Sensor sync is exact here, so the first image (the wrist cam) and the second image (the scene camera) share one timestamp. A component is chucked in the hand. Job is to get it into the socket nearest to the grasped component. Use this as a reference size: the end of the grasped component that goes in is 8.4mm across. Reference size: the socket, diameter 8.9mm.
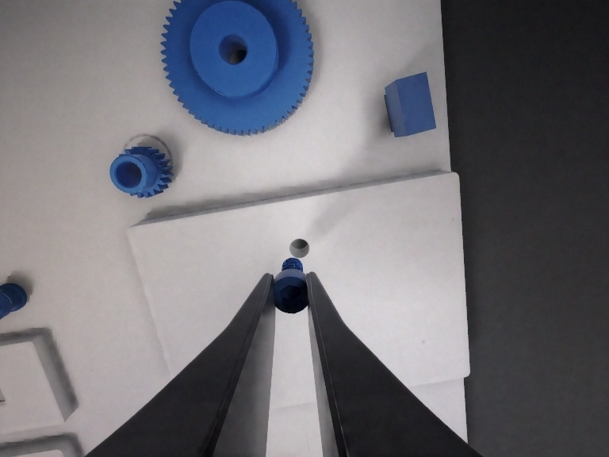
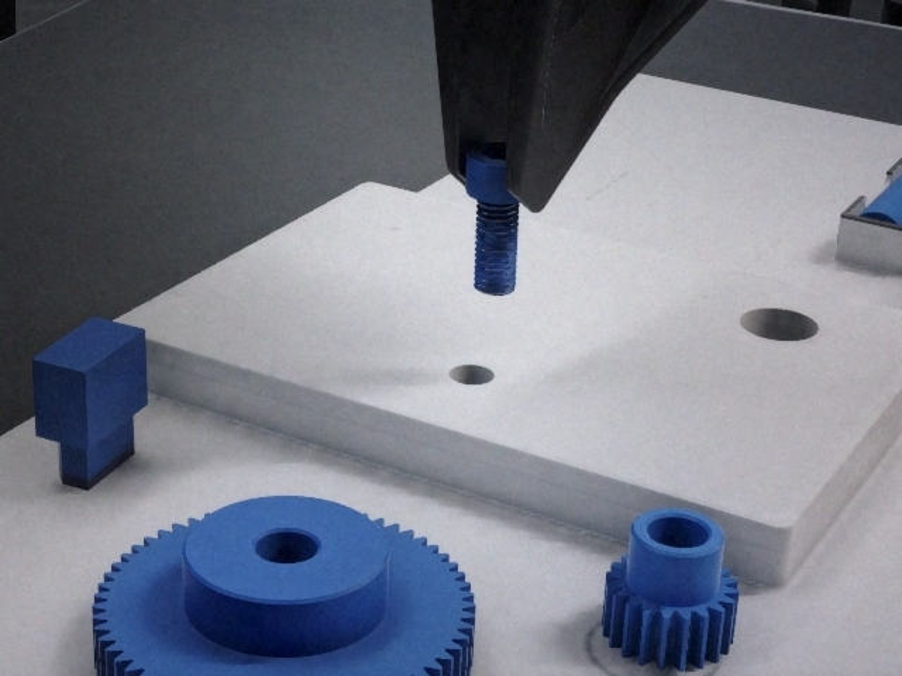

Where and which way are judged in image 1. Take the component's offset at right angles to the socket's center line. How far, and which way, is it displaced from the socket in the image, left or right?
3.0 mm left
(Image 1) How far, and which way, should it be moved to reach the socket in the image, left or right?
3.0 mm right
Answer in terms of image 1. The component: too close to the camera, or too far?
Too far
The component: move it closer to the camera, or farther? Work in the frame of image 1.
Closer
